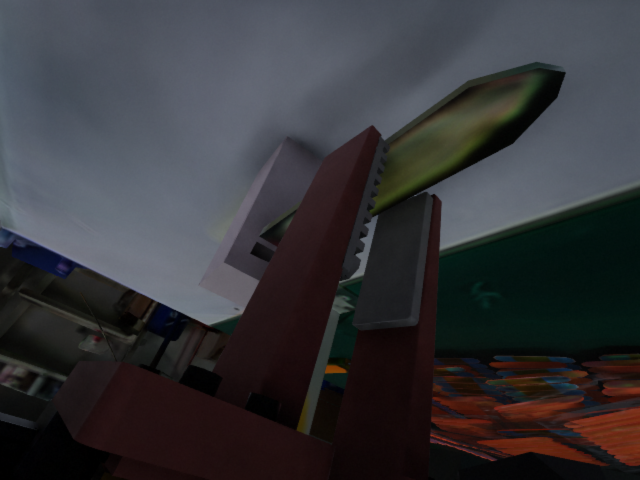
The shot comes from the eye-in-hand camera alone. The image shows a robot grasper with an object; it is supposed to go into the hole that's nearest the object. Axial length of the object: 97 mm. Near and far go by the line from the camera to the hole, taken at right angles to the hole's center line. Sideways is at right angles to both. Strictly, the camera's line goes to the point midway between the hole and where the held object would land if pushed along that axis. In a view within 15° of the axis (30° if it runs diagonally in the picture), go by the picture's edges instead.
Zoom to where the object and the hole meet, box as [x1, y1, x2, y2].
[210, 130, 450, 370]
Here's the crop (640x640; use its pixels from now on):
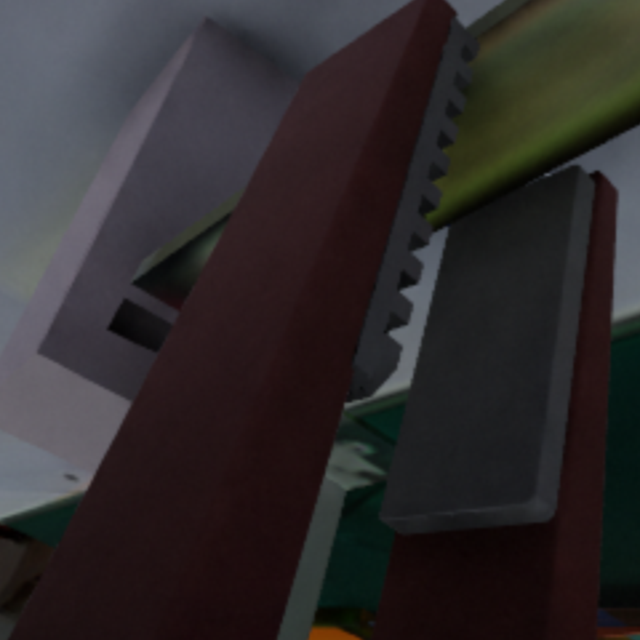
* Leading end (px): (183, 305)
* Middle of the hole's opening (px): (171, 344)
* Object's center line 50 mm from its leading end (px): (457, 133)
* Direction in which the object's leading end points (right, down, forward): [-0.68, 0.39, 0.62]
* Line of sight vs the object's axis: 45°
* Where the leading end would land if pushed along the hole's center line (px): (159, 323)

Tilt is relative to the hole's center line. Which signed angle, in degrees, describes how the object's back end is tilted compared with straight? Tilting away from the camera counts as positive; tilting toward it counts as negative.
+12°
